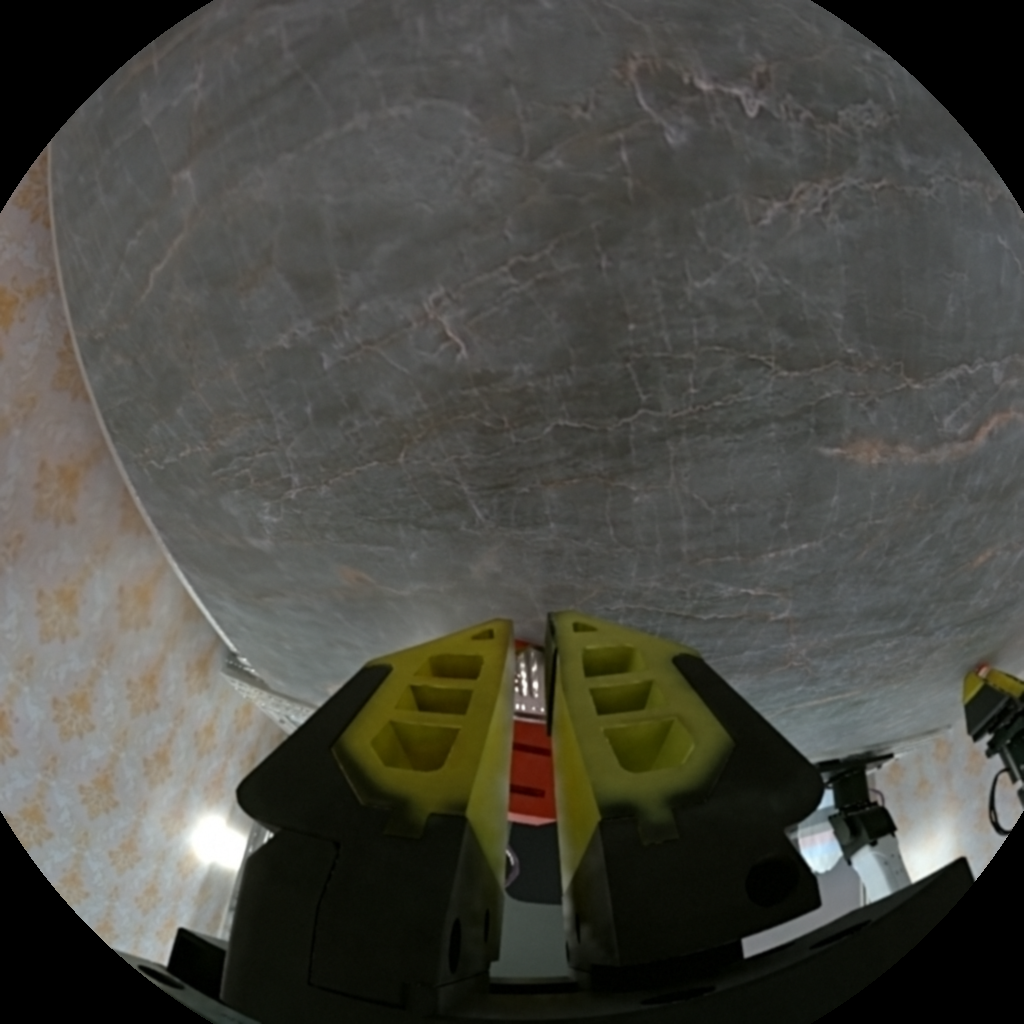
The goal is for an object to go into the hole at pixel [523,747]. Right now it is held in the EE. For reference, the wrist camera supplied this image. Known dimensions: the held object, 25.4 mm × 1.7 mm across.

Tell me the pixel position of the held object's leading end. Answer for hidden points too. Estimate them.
(534,719)
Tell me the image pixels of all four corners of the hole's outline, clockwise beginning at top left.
(495,737), (551,749), (550,757), (493,745)
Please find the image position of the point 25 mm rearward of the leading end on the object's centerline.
(532,691)
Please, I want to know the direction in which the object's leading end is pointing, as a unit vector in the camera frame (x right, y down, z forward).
[0.06, 0.76, 0.65]
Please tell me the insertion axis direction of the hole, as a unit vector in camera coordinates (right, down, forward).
[-0.21, 0.72, 0.67]
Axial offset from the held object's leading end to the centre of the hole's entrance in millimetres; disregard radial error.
58 mm
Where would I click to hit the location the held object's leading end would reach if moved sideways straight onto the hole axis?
(560,709)
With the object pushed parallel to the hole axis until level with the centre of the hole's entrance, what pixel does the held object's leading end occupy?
(502,755)
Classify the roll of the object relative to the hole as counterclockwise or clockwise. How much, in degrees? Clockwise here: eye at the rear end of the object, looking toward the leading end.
1° clockwise
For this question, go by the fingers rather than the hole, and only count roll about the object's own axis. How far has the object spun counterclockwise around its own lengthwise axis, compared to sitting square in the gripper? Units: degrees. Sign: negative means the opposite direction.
-10
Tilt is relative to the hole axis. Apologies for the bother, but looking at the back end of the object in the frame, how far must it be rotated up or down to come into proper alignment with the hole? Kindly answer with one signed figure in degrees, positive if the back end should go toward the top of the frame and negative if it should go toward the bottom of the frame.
-2°
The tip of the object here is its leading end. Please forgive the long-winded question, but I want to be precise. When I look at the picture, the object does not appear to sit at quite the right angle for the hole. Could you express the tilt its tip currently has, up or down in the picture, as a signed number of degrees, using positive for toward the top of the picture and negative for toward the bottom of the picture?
-2°
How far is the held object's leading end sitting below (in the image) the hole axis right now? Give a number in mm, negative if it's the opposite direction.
4
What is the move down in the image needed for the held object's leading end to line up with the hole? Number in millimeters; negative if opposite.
-4
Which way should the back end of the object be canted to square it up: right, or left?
It should be canted right.
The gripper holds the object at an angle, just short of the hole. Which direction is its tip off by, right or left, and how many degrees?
Right, 15 degrees
